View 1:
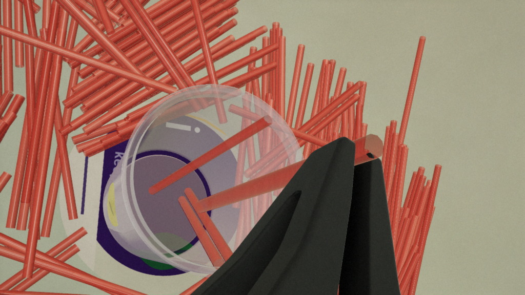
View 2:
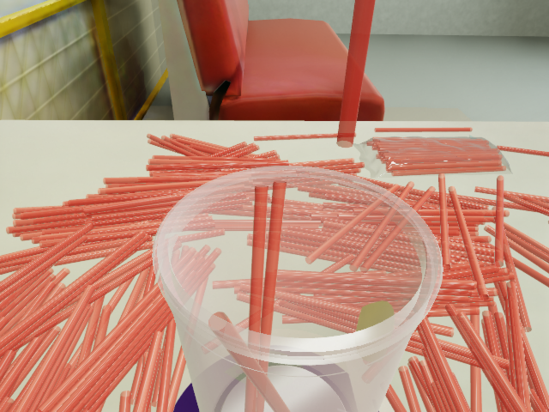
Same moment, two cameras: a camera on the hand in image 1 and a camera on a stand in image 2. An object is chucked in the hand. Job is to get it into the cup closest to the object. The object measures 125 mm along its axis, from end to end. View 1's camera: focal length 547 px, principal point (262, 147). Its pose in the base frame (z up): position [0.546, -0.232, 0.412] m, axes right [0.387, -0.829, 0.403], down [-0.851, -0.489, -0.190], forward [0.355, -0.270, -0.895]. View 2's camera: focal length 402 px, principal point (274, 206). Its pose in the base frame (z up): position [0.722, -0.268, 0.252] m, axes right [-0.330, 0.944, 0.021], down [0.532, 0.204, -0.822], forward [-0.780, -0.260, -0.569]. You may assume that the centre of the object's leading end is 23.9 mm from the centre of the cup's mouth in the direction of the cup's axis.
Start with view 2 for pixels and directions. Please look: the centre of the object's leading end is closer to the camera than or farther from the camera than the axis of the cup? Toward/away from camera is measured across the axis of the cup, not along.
farther
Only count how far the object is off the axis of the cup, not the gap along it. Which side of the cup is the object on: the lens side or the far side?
the far side
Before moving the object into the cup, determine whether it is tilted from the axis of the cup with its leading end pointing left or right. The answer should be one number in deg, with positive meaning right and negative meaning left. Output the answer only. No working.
-1
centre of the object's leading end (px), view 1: (200, 206)
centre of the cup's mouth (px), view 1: (222, 177)
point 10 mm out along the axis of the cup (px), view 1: (229, 174)
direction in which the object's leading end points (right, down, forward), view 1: [-0.40, 0.20, 0.90]
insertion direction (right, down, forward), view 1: [-0.40, 0.19, 0.90]
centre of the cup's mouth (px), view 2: (296, 232)
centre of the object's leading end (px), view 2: (344, 144)
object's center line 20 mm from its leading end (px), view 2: (353, 85)
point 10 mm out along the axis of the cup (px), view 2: (298, 208)
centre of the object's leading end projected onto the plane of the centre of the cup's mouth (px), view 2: (337, 202)
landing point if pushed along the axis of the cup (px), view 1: (185, 211)
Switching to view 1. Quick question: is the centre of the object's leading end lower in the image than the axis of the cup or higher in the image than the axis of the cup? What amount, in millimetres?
8.7 mm lower
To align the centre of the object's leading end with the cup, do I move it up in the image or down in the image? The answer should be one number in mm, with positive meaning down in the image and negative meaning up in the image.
-8.7
